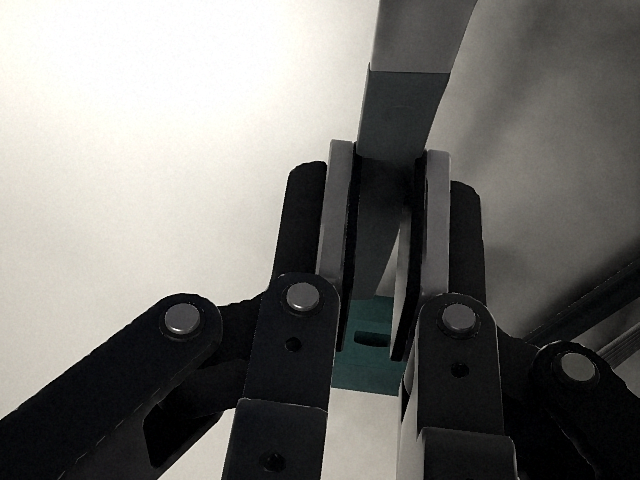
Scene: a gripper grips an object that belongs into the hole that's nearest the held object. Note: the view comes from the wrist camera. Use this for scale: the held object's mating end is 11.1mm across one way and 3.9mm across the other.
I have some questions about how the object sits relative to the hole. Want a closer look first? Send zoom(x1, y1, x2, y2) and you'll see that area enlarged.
zoom(280, 220, 440, 380)
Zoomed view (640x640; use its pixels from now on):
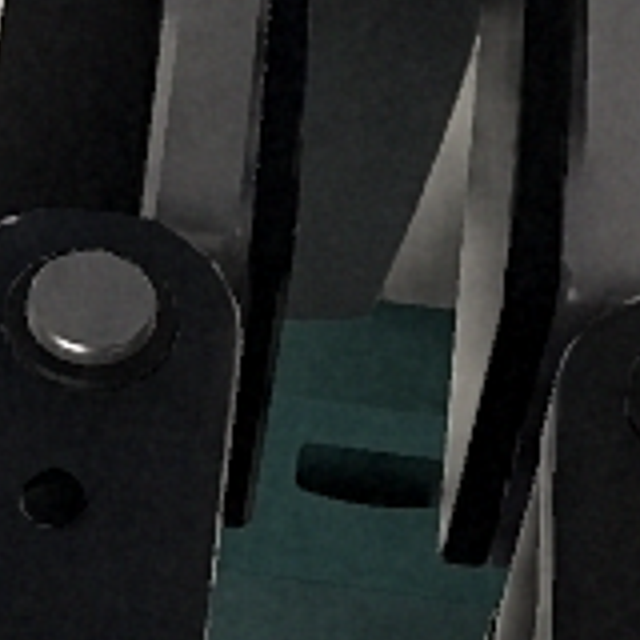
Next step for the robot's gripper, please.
Roll the object 7° clockwise, as seen from its back end. Shift the object 8 mm to the right and 5 mm toward the viewer. Then push it straight in.
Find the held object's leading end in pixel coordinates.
(305, 303)
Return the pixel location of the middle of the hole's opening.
(370, 478)
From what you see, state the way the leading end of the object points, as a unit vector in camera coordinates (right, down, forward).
[-0.04, 0.39, 0.92]
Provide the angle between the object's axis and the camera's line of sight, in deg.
20°
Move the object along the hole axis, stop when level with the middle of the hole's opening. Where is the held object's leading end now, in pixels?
(287, 385)
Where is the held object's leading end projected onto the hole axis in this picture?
(396, 402)
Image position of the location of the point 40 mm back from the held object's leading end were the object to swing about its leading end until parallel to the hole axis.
(354, 92)
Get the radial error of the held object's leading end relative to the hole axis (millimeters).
10 mm
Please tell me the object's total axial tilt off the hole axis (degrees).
0°
